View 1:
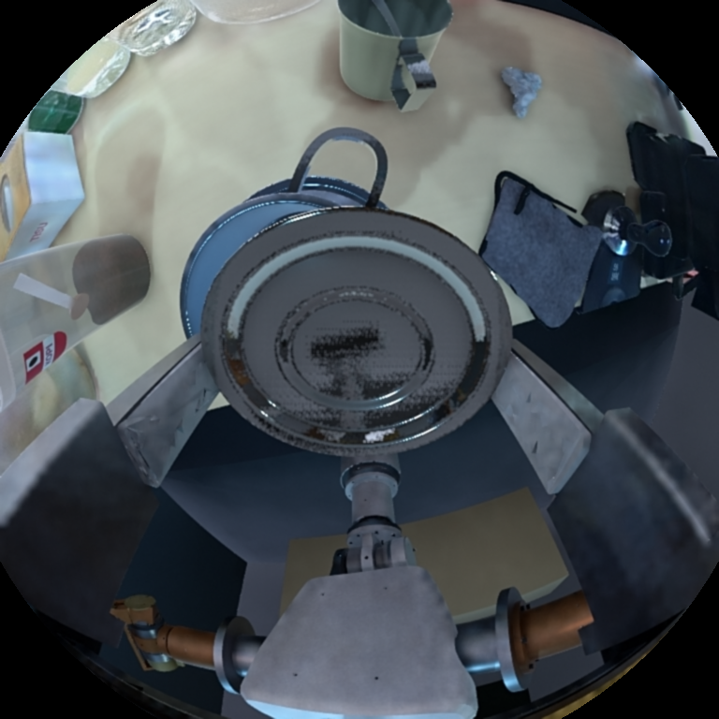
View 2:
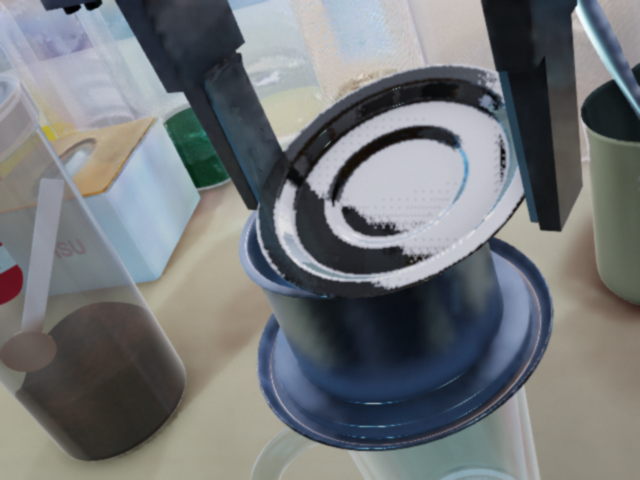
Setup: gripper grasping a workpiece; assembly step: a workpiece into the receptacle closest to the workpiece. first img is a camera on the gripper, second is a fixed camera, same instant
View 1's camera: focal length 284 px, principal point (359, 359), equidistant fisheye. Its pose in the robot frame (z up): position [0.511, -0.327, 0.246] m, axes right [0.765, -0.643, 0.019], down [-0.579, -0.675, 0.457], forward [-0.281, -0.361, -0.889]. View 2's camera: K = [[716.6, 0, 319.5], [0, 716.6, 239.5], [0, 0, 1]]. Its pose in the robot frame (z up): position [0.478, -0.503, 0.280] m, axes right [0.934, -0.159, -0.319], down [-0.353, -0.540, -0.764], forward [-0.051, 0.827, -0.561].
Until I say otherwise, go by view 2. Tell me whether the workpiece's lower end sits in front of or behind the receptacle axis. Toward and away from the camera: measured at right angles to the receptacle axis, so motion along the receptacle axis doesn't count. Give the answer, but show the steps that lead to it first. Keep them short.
View 2: leading end at (399, 188), receptacle at (354, 209)
View 1: leading end at (355, 355), receptacle at (284, 319)
Let g be the gap along the axis, d the offset away from view 2's camera, and s the offset to the right in view 2
s ≈ 12.8 mm
In view 2 it looks 1.0 mm out along the axis: 0.84 g + 0.54 d - 0.02 s = 1.0
In view 1 it looks 19.3 mm across the axis (right is positive): -0.97 d + 0.26 s = 19.3
Solving: g = 12.1 mm, d = -16.5 mm
Answer: In front
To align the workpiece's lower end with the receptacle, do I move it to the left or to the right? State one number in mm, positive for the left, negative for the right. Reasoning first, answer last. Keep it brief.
Leading end at (399, 188), receptacle at (354, 209)
Gap along the axis ≈ 12.2 mm
Pushed straight in, it lands at (411, 226)
Its miss has a component of 47.5 px to the right
Scale that way ≈ 3.72 px/mm
Offset = 47.5 / 3.72 = 12.8 mm
Answer: 12.8
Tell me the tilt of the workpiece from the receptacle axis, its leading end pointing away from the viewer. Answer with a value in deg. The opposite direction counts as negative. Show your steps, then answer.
Leading end at (399, 188)
10 mm back along its center line: (383, 161)
If it were straight, that would be at (388, 155)
The difference has a component of 3.5 px toward the viewer
At about 2.07 px/mm, that's 3.5 / 2.07 = 1.7 mm
Its rear end leans asin(1.7 / 10) = 10° that way, so its leading end points away from the viewer
Answer: 10
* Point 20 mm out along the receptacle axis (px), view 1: (264, 349)
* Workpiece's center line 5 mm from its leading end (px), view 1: (355, 368)
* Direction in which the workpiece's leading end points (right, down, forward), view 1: [0.01, -0.65, 0.76]
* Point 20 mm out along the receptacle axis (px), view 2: (332, 149)
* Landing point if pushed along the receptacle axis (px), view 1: (355, 336)
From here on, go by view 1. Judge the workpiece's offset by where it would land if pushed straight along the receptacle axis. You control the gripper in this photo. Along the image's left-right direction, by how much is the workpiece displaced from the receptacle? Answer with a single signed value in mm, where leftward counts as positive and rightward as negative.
-20.9 mm
